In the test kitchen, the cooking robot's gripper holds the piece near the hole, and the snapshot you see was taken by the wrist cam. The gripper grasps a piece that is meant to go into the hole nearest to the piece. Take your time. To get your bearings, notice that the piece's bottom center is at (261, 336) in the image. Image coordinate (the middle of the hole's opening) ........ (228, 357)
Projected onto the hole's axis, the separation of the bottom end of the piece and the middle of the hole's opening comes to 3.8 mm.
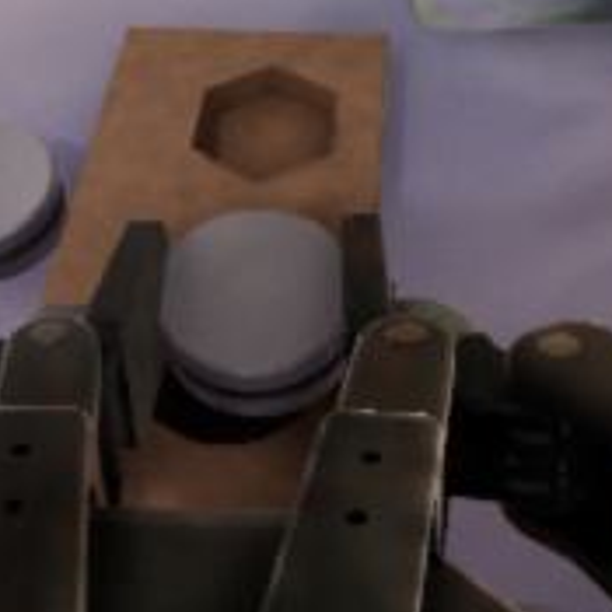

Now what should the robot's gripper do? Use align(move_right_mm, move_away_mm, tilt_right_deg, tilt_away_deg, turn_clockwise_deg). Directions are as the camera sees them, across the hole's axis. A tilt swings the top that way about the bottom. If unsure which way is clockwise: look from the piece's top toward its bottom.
align(-6.6, -0.6, -1, -3, 0)
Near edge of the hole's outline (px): (249, 442)
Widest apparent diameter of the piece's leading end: 189 px
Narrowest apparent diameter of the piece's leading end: 156 px
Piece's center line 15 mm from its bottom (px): (252, 288)
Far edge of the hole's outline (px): (210, 279)
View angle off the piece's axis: 33°
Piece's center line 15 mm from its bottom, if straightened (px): (251, 292)
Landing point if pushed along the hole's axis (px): (263, 346)
